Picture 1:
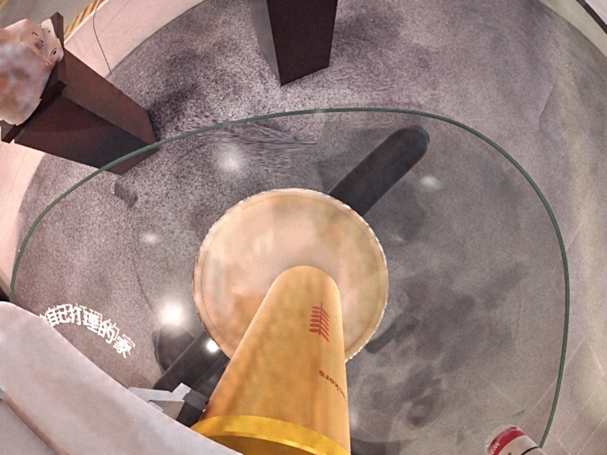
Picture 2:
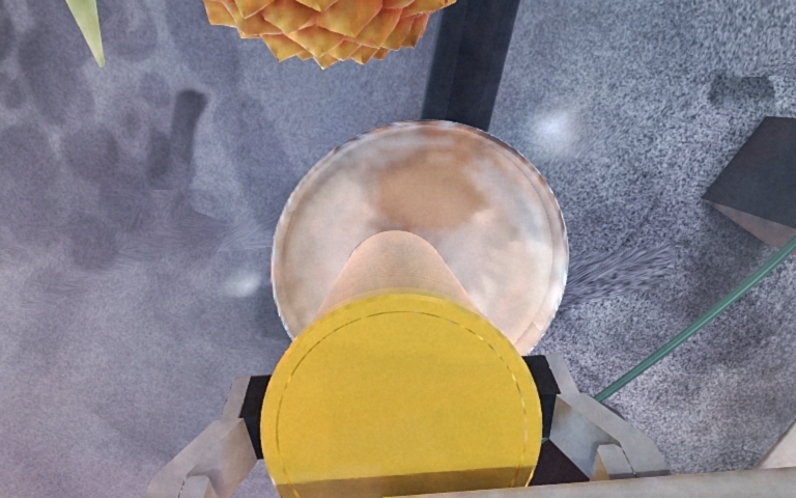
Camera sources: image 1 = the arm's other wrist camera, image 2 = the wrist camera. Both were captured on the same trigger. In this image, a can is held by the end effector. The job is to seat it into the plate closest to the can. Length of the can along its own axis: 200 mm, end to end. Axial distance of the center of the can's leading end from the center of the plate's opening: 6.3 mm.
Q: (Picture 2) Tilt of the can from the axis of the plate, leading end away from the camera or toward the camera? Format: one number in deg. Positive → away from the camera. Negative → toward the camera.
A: 11

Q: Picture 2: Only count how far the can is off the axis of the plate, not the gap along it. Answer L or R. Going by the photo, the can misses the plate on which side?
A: L
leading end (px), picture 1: [304, 298]
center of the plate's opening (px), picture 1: [288, 289]
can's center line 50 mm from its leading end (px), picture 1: [299, 322]
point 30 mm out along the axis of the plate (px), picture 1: [287, 296]
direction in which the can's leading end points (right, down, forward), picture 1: [0.08, -0.15, 0.98]
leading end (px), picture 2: [395, 281]
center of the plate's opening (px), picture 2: [420, 274]
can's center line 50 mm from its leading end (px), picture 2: [395, 298]
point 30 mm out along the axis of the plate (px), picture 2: [424, 292]
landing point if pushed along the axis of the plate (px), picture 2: [394, 278]
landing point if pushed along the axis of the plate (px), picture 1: [304, 296]

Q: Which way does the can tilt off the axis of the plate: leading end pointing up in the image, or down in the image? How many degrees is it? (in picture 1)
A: up, 10°

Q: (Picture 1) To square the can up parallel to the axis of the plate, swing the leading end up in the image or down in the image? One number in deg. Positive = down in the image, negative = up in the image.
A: 10
